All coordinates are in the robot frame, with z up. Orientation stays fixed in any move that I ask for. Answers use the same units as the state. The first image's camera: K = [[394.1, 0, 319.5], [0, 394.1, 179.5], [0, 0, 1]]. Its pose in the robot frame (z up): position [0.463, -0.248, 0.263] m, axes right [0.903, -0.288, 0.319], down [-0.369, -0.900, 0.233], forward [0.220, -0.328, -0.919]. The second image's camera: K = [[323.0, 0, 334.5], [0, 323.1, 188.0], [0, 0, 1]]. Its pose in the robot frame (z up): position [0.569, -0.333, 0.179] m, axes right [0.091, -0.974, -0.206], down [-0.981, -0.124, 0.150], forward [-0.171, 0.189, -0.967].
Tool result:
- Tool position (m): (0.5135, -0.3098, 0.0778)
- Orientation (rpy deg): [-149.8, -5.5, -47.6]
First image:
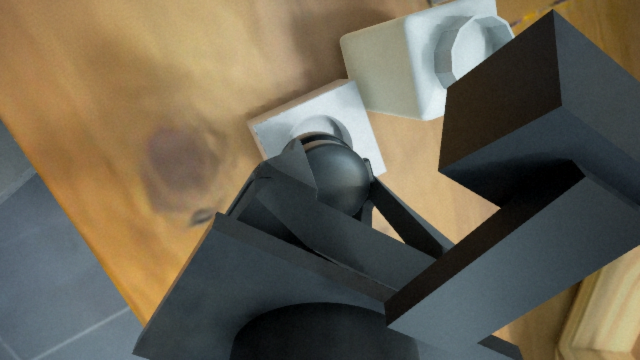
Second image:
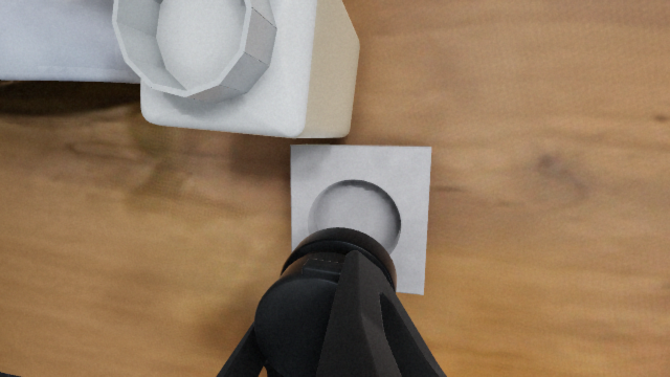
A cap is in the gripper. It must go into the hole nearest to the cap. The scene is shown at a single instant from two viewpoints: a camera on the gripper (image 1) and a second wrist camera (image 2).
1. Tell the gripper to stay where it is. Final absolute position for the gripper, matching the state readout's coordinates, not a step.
(0.5135, -0.3098, 0.0778)
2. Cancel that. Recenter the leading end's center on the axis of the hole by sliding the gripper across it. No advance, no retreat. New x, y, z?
(0.5270, -0.3087, 0.0778)
